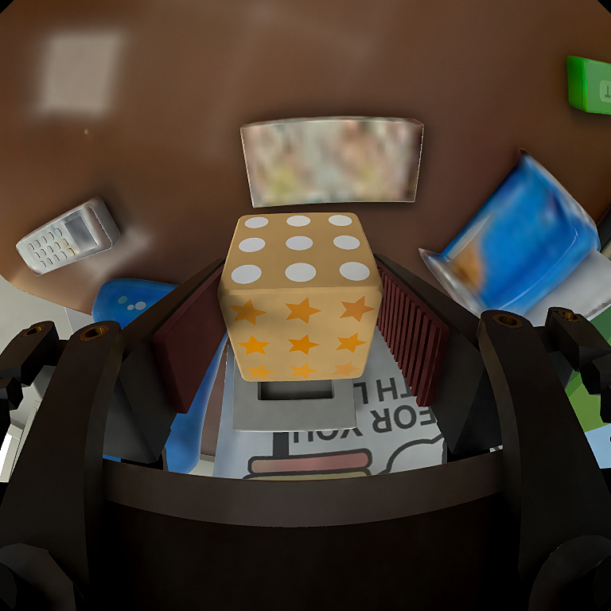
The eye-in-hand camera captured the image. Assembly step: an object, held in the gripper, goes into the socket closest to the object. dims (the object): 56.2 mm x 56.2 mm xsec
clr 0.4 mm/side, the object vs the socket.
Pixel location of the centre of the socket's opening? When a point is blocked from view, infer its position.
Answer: [295, 362]
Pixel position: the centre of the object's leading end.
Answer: [301, 335]
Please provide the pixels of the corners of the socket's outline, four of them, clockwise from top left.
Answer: [258, 329], [330, 327], [334, 398], [257, 400]
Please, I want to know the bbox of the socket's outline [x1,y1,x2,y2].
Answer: [257, 327, 334, 400]
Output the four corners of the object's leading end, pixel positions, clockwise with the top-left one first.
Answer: [252, 300], [346, 297], [362, 379], [242, 382]
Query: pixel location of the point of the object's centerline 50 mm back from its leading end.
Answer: [299, 255]
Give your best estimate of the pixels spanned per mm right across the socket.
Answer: 1.3
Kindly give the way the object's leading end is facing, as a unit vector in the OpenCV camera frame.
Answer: [0.00, 0.71, 0.70]
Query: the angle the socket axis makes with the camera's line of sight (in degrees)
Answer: 15 degrees
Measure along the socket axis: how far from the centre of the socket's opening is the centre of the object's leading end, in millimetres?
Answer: Hard to tell from this far: about 66 to 89 mm. A closer look would help.
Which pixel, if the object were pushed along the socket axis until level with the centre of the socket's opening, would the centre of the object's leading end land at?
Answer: [302, 369]
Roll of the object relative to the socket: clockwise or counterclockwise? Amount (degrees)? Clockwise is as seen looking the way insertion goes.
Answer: 0 degrees
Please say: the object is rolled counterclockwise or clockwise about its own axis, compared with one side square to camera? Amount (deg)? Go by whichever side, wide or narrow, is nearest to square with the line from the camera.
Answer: counterclockwise, 1 degree
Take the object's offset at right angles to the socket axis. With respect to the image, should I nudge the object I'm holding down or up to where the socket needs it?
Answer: up
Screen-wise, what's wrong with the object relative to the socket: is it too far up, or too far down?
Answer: It's too far down on the screen.
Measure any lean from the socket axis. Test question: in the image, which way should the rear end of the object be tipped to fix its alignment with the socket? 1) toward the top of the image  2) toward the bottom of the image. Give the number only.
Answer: 2
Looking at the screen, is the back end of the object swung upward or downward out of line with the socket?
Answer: upward
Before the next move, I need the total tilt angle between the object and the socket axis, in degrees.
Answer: 19 degrees
